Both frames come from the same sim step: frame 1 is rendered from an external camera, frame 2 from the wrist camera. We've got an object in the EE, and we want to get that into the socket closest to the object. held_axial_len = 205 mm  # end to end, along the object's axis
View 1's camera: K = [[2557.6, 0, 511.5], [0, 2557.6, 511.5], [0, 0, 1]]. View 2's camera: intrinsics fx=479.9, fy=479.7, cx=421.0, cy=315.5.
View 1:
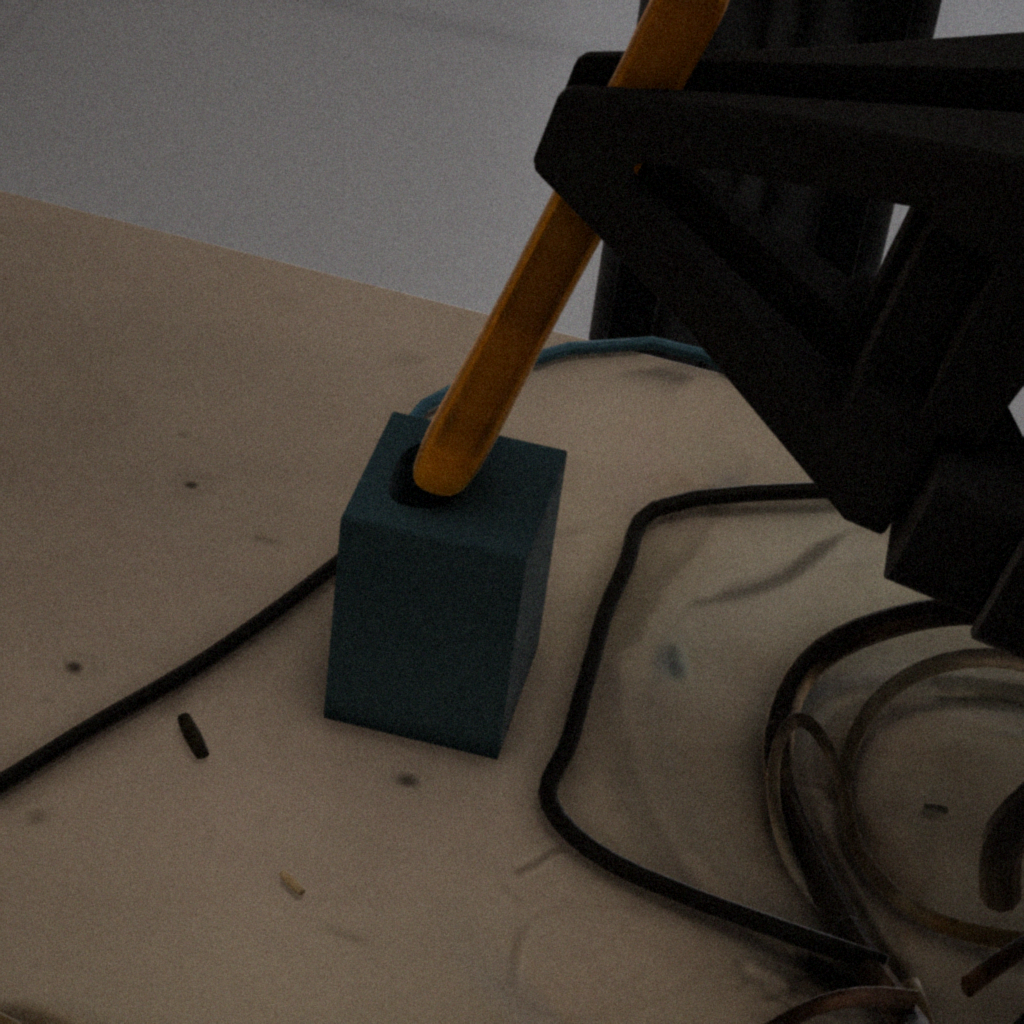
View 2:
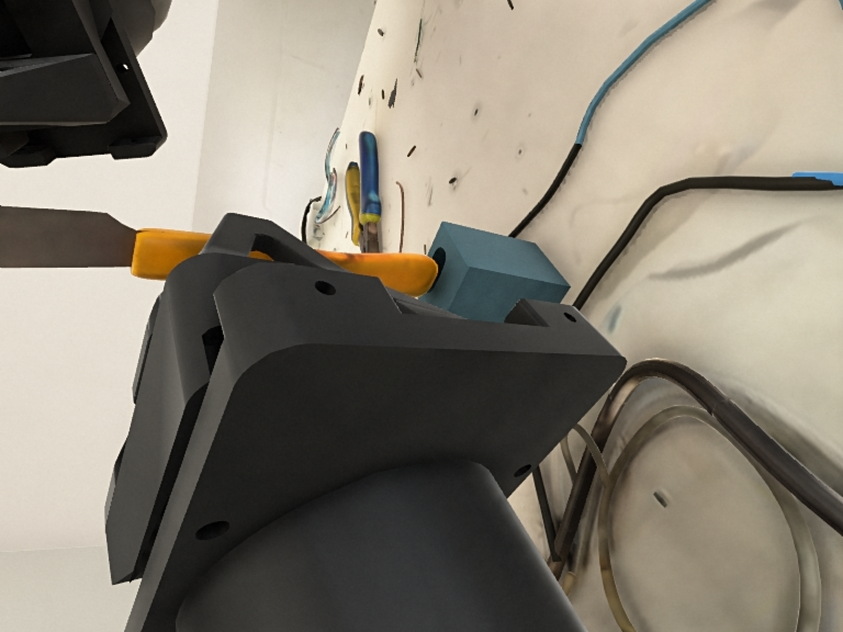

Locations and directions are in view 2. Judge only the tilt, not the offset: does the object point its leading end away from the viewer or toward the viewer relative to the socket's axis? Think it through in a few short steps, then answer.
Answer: If it were straight, the object would be seen about 65° from end-on
It's seen about 47° from end-on
Its rear end leans 65 - 47 = 18° toward the viewer, so its leading end points away from the viewer
Final answer: away
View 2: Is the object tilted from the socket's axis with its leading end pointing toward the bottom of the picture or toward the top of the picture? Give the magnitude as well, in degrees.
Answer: 4° up
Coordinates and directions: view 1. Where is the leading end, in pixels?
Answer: (436, 479)
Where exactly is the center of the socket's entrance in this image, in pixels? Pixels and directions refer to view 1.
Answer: (428, 474)
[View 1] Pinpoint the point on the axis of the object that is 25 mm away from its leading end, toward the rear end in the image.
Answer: (495, 369)
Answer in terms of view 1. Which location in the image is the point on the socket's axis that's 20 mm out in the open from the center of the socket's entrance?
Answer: (439, 380)
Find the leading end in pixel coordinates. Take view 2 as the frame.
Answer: (429, 277)
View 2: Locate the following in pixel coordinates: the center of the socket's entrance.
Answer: (434, 270)
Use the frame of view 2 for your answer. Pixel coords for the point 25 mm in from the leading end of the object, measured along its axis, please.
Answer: (379, 273)
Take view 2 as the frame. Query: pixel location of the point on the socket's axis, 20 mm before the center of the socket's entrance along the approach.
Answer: (387, 261)
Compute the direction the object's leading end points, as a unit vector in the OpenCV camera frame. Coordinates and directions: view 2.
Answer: [0.75, 0.00, 0.67]
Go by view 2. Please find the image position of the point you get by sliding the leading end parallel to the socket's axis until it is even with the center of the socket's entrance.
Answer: (432, 278)
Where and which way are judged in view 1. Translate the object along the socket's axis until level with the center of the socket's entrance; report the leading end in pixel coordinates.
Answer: (435, 485)
